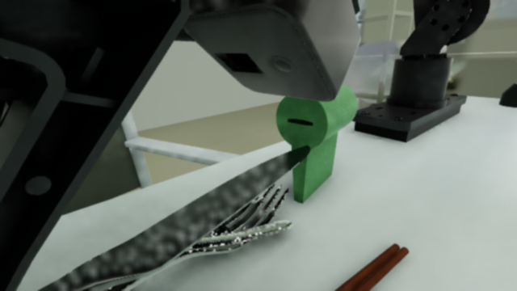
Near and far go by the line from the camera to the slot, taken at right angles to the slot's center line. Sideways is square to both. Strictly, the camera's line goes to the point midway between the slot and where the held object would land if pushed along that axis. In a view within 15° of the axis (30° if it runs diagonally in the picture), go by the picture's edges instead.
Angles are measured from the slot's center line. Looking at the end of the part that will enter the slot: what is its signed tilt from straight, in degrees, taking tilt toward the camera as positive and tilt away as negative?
1.7°

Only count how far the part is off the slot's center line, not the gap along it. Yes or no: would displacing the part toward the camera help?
No

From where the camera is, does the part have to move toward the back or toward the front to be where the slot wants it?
back

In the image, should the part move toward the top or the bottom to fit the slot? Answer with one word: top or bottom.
top

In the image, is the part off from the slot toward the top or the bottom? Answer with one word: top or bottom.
bottom

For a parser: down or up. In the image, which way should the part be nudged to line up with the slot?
up
